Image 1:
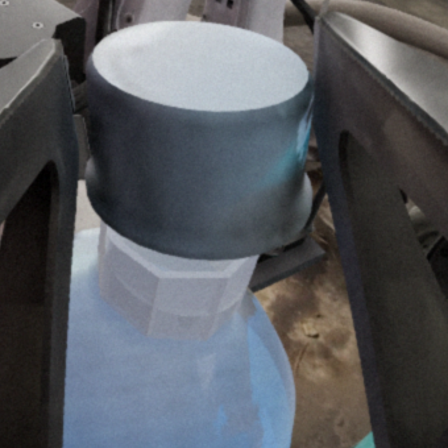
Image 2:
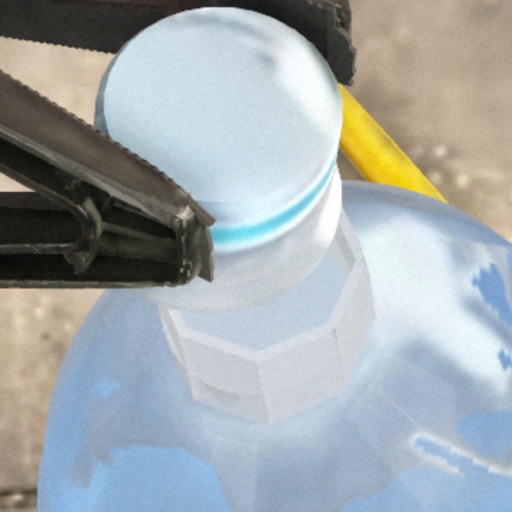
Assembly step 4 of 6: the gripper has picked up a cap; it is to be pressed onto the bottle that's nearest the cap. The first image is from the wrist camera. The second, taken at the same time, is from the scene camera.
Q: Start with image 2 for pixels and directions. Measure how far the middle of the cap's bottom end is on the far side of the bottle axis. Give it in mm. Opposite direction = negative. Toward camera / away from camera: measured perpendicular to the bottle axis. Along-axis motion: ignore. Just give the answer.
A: +4.1
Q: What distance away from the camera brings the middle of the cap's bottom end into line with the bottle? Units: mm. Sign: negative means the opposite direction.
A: -4.1
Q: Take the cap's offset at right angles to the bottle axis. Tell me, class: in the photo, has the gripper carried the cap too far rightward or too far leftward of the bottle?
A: It has carried it too far leftward.
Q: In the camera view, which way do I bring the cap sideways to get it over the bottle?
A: To the right
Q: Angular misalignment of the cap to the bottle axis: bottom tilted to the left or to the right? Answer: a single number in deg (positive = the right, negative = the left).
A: -9
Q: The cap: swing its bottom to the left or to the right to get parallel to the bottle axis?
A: right
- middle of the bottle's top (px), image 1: (185, 216)
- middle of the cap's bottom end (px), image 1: (198, 186)
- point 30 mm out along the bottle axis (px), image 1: (222, 69)
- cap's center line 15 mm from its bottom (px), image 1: (206, 98)
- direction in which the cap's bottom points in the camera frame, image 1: [-0.08, 0.89, 0.44]
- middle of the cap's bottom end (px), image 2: (208, 198)
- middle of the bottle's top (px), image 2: (255, 264)
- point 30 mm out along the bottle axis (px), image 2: (236, 156)
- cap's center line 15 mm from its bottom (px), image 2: (216, 139)
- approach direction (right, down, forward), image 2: [0.12, 0.46, 0.88]
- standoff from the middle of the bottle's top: 12.7 mm
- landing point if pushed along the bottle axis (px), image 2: (217, 243)
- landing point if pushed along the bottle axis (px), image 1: (184, 242)
